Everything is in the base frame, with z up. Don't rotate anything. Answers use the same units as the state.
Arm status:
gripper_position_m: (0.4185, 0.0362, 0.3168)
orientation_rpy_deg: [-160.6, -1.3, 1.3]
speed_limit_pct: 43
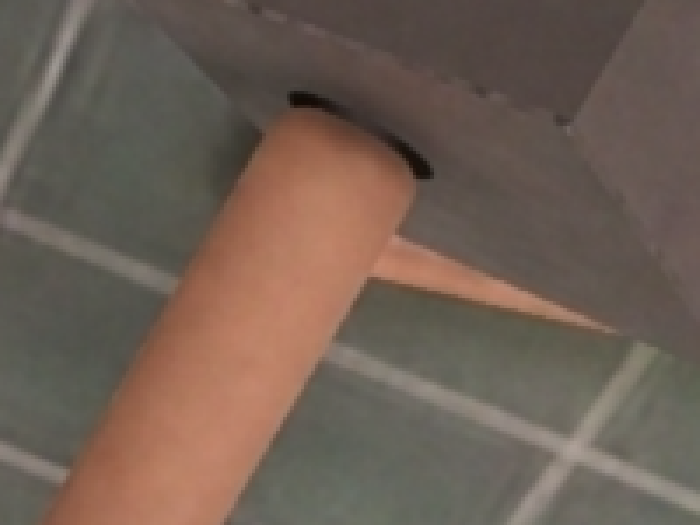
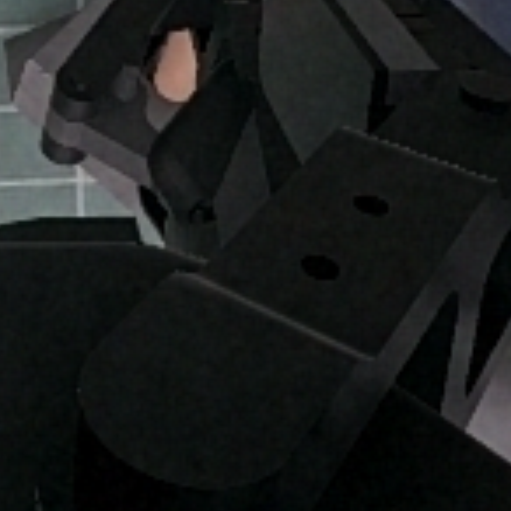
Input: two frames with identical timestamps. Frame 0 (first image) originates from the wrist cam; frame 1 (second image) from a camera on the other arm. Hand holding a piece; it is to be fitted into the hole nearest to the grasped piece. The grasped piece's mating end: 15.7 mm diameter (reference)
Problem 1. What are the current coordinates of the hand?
(0.4185, 0.0362, 0.3168)
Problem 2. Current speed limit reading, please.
43%
